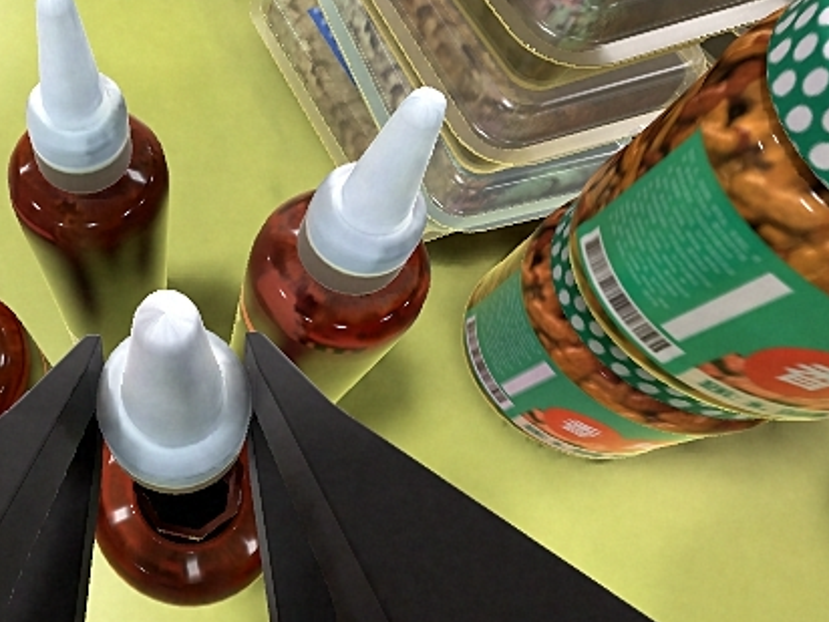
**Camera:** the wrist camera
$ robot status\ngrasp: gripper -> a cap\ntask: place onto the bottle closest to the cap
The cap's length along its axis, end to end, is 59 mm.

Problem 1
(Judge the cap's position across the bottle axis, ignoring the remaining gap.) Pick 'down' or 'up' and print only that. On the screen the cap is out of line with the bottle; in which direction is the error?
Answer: up
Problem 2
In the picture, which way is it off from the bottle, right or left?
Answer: left
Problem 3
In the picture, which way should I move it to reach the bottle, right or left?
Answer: right
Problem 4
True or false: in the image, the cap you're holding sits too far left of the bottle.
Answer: True
